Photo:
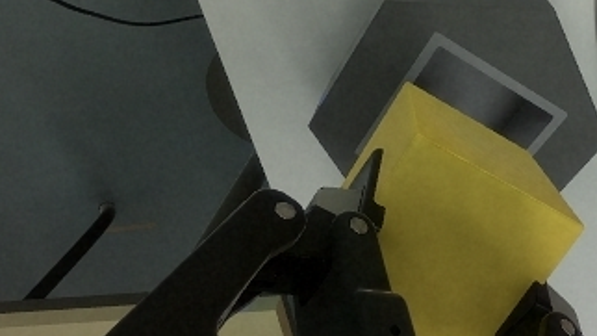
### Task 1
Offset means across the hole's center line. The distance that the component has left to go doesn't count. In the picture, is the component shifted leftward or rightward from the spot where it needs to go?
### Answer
It's shifted leftward.
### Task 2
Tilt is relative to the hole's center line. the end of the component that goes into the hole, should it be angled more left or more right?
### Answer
right
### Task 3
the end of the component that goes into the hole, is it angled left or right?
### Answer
left
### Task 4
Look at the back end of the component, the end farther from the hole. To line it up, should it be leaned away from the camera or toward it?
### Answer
Away
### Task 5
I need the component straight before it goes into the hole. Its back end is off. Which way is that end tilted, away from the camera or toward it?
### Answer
Toward the camera.
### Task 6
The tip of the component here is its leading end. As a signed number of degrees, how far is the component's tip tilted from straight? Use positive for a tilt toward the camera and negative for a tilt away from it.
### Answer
-10°
